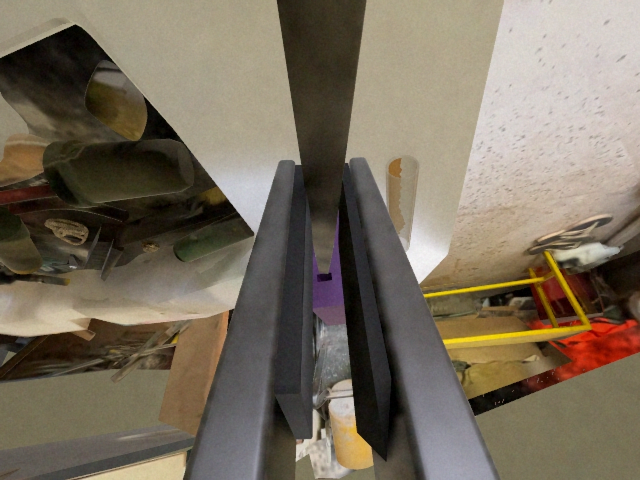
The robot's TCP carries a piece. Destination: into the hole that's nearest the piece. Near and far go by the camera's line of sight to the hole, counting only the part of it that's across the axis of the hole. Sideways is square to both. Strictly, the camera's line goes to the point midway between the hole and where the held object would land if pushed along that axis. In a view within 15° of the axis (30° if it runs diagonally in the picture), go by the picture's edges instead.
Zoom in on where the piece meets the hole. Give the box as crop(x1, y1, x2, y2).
crop(270, 220, 370, 320)
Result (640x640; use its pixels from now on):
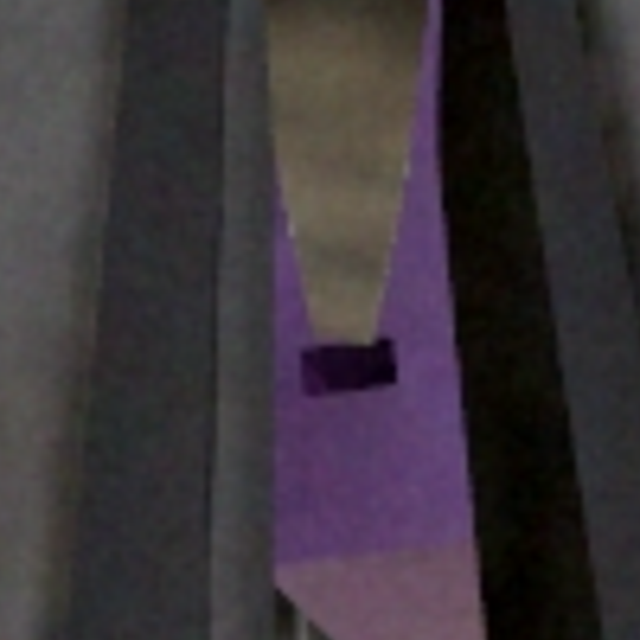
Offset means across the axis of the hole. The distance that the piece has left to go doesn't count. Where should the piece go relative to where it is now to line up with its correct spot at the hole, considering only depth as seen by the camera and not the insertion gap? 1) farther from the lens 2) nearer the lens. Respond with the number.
1
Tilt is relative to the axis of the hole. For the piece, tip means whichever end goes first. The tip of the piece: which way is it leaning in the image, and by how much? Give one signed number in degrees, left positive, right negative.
5°
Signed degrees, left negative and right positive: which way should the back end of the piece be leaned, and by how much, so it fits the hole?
-5°
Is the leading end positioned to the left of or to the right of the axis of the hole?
right
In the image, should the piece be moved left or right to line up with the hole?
Left
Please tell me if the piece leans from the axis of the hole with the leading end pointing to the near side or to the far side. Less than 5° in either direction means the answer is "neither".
far side
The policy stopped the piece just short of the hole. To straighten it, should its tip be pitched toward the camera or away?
Its tip should be pitched toward the camera.
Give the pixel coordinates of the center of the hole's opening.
(348, 366)
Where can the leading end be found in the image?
(344, 328)
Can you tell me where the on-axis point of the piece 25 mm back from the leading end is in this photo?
(344, 278)
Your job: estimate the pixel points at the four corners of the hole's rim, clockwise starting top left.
(300, 349), (393, 335), (397, 385), (303, 398)
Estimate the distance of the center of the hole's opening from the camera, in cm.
17.7 cm
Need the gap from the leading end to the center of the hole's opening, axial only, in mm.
10.8
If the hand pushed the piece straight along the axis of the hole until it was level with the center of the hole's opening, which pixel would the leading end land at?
(367, 367)
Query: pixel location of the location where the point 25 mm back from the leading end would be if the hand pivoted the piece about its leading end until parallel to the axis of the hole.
(278, 218)
